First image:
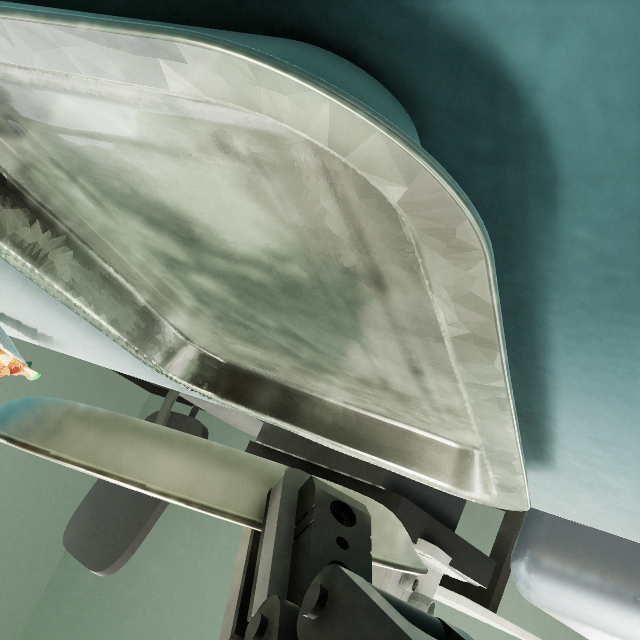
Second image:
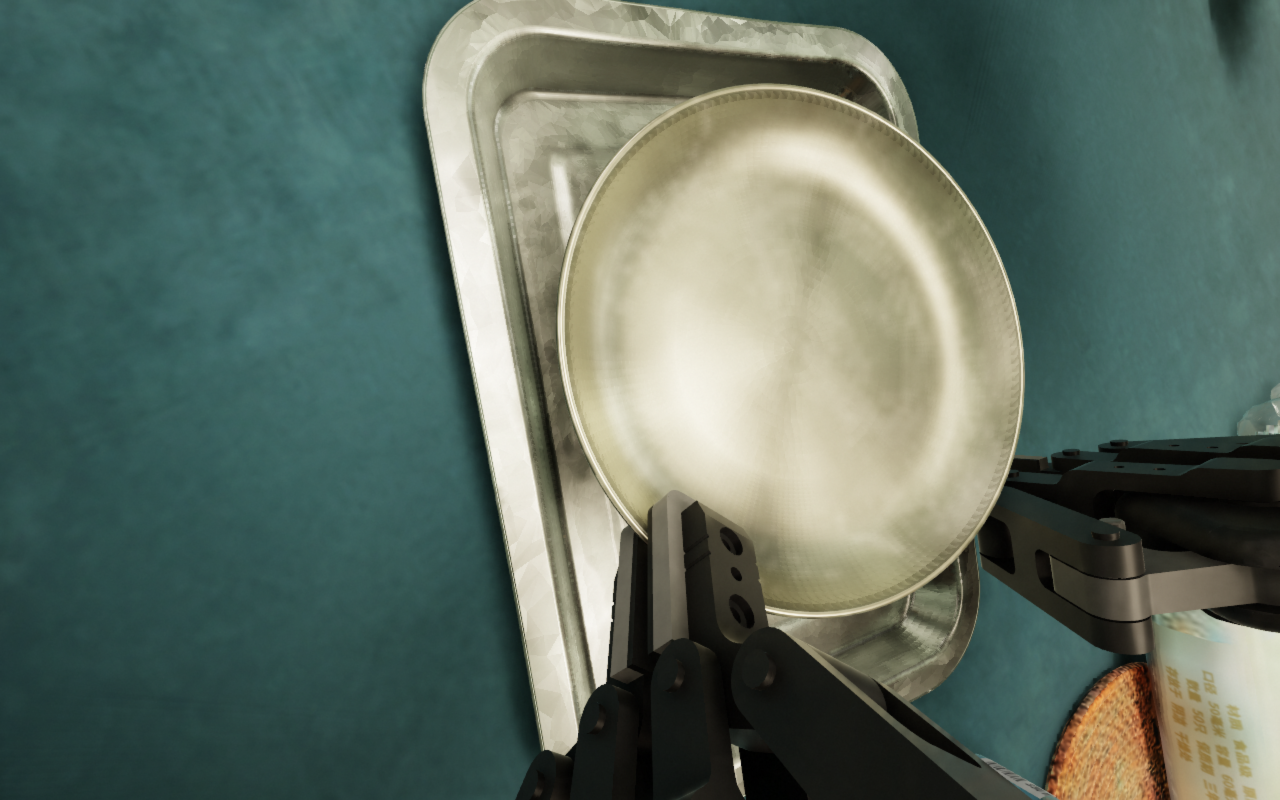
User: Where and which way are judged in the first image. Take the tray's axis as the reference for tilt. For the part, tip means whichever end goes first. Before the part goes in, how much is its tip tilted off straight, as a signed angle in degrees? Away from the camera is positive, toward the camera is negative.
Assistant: -2.1°
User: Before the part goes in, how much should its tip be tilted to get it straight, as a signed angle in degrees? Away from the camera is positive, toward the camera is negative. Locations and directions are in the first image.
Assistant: +2.1°
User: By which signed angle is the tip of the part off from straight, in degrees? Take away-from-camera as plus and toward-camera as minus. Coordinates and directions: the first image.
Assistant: -2.1°
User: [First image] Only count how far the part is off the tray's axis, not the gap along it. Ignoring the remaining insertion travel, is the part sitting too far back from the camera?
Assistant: Yes.
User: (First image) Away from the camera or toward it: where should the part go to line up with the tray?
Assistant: Toward it
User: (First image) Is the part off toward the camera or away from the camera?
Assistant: away from the camera
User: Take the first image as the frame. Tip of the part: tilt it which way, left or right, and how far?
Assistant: 7.9° to the right
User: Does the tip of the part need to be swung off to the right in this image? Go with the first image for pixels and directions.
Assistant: Yes.
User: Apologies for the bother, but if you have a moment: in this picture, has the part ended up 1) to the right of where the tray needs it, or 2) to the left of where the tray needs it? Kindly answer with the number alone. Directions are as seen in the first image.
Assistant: 1
